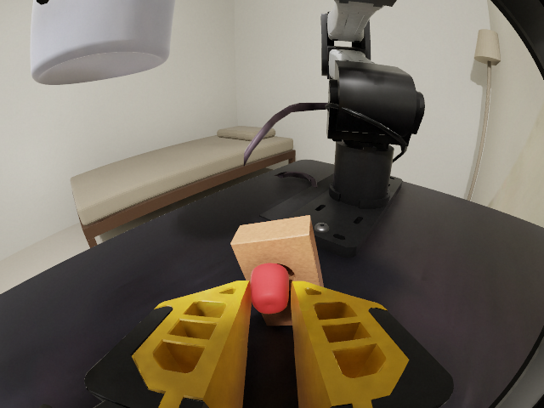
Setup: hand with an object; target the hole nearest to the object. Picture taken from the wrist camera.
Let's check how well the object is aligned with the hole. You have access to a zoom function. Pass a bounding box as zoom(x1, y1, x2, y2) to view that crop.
zoom(210, 210, 320, 320)
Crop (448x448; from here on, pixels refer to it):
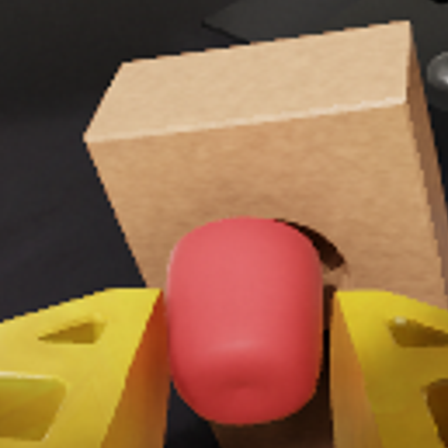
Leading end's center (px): [245, 266]
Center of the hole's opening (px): [268, 282]
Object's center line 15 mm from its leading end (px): [243, 380]
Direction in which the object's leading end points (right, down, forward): [0.00, -0.50, 0.87]
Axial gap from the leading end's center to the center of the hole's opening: 2 mm
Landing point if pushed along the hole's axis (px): [248, 253]
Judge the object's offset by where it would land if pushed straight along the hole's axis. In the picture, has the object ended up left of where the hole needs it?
Yes
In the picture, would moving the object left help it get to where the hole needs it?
No
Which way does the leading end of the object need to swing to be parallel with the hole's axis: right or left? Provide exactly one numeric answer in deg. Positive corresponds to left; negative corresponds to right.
-9
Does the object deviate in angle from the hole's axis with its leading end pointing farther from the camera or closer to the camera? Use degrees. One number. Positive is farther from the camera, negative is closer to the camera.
-2
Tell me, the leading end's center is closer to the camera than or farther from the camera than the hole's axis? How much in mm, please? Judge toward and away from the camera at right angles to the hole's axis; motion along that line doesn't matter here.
Closer, 4 mm
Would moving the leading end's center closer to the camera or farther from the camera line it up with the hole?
Farther
